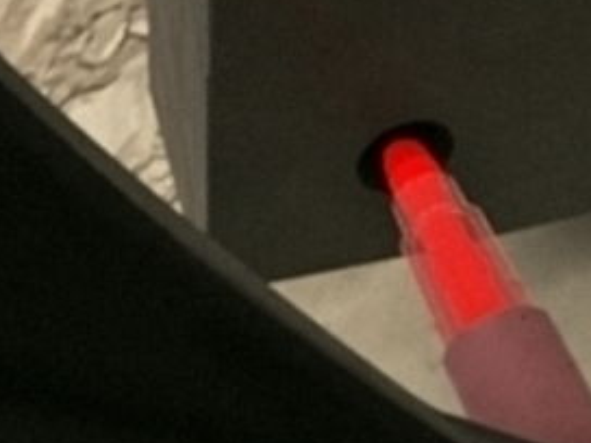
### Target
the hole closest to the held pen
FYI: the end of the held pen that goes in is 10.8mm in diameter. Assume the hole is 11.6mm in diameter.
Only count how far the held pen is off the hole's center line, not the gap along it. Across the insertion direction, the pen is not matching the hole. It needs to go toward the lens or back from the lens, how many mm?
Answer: Back from the lens, 6 mm.
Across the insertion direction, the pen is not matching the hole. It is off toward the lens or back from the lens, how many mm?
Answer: Toward the lens, 6 mm.
